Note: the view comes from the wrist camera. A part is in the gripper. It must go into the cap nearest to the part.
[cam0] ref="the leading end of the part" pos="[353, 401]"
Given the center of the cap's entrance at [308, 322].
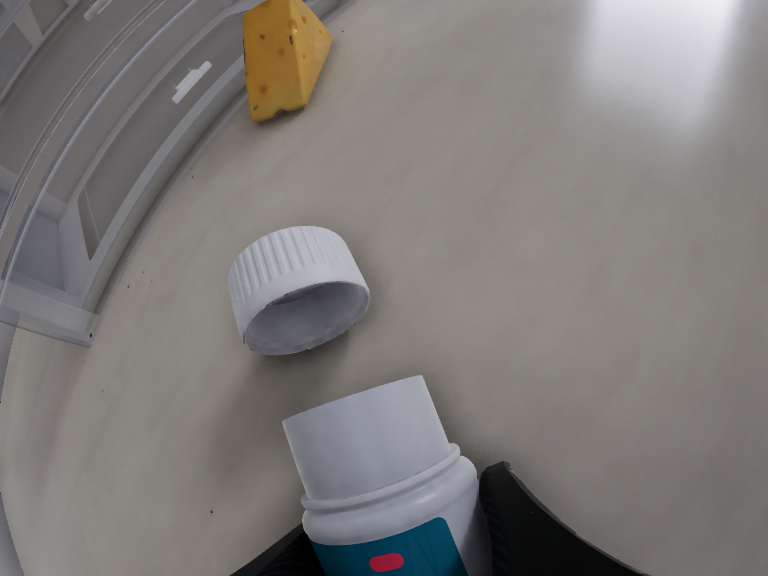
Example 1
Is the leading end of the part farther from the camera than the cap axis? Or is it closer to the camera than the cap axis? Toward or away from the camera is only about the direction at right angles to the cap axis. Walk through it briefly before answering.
Leading end at [353, 401], cap at [308, 322]
Gap along the axis ≈ 24.7 mm
Pushed straight in, it lands at [311, 303]
Its miss has a component of 16.3 px closer to the camera
Scale that way ≈ 1.86 px/mm
Offset = 16.3 / 1.86 = 8.8 mm
=> closer
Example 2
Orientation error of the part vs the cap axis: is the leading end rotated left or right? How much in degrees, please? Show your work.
Leading end at [353, 401]
30 mm back along its center line: [403, 531]
If it were straight, that would be at [416, 530]
The difference has a component of 12.3 px left
At about 4.98 px/mm, that's 12.3 / 4.98 = 2.5 mm
Its tail end leans asin(2.5 / 30) = 5° that way, so its leading end points right
=> right, 5°
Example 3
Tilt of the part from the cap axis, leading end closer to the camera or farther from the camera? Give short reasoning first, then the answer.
Leading end at [353, 401]
30 mm back along its center line: [403, 531]
If it were straight, that would be at [416, 530]
The difference has a component of 3.7 px farther from the camera
At about 1.09 px/mm, that's 3.7 / 1.09 = 3.4 mm
Its tail end leans asin(3.4 / 30) = 7° that way, so its leading end points closer to the camera
=> closer
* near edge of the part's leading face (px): [351, 395]
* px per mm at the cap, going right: 3.9
